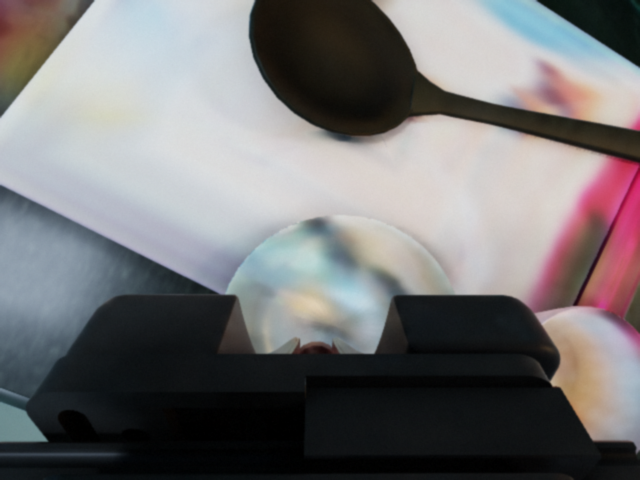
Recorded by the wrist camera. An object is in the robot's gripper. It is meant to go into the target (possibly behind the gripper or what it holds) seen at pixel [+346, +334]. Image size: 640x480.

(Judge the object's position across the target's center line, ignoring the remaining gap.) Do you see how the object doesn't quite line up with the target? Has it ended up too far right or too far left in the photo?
It's ended up too far left.

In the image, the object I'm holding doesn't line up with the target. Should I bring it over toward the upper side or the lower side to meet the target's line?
upper
